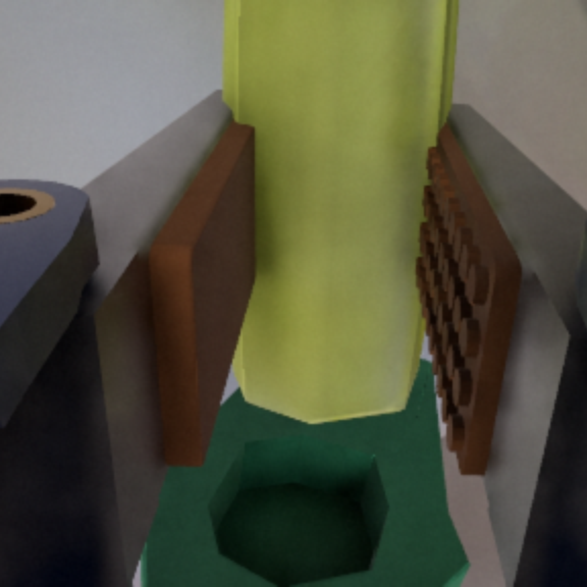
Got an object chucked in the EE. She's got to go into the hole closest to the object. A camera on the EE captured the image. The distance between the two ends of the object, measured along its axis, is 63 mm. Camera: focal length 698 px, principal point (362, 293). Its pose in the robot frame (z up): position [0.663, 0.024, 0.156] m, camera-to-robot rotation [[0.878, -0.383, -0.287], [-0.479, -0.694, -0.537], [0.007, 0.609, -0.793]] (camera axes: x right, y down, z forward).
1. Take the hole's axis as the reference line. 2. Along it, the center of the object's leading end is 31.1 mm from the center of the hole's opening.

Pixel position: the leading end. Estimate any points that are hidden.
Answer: (327, 374)
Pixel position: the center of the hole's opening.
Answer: (301, 504)
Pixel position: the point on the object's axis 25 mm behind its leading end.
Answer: (336, 227)
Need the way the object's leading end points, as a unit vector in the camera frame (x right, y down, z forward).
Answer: [-0.07, 0.90, 0.42]
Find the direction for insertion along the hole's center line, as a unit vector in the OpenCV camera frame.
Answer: [-0.19, 0.78, 0.60]
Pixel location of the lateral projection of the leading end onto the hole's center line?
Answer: (328, 386)
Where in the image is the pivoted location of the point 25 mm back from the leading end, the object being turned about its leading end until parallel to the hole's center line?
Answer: (356, 246)
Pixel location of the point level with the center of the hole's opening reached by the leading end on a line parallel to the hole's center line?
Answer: (301, 492)
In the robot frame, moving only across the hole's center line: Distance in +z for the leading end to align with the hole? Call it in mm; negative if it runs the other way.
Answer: 2.7
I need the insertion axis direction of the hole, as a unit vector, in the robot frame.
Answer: [-0.63, -0.77, 0.00]
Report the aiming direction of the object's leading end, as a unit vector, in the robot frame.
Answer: [-0.53, -0.82, 0.21]
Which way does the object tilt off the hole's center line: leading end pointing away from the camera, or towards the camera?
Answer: Towards
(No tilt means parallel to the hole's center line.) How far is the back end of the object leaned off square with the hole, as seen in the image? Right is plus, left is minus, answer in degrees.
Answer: -8°
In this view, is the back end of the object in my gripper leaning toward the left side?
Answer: Yes
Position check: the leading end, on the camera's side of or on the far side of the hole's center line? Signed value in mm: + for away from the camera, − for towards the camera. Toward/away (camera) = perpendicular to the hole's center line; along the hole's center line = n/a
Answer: 2.7
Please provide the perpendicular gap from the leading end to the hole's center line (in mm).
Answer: 2.7
